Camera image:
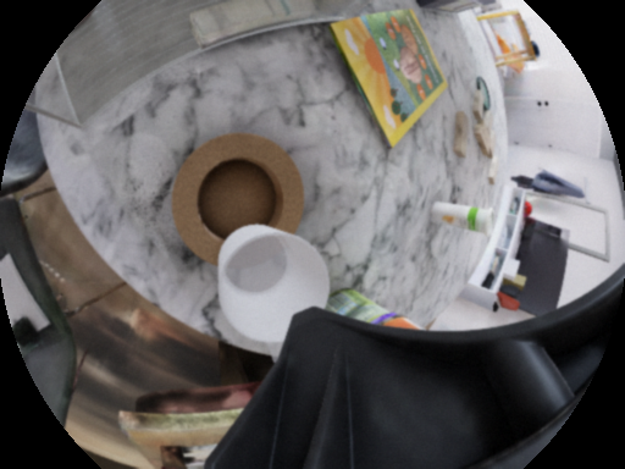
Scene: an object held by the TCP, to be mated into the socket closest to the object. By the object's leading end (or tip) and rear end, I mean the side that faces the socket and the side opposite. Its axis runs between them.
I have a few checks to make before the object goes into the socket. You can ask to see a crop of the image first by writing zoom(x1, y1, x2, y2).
zoom(120, 60, 410, 350)
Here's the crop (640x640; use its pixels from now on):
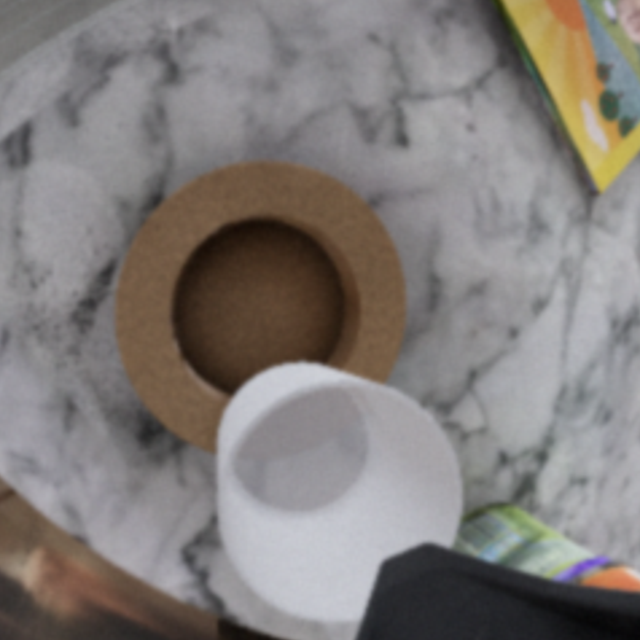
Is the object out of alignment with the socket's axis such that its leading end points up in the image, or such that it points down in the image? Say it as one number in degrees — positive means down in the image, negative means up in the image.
6.5
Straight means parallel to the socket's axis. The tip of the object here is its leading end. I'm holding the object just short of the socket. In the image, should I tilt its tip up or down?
Up
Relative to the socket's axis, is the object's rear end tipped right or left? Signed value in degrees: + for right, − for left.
-5.2
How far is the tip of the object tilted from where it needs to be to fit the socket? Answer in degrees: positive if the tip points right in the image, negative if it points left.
+5.2°
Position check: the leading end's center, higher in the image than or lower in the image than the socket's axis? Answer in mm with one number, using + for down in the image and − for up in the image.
34.9
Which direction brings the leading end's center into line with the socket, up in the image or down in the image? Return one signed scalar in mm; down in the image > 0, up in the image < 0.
-34.9
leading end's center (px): (300, 445)
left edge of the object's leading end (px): (220, 456)
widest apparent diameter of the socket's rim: 197 px
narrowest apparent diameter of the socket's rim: 189 px
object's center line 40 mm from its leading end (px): (335, 496)
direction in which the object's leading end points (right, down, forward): [-0.41, -0.13, 0.90]
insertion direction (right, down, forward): [-0.49, -0.23, 0.84]
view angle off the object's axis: 17.1°
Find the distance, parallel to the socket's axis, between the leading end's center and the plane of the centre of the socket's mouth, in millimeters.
Unclear when looking along the axis: roughly 1 to 15 mm. A look from the side would settle it.
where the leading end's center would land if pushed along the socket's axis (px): (297, 441)
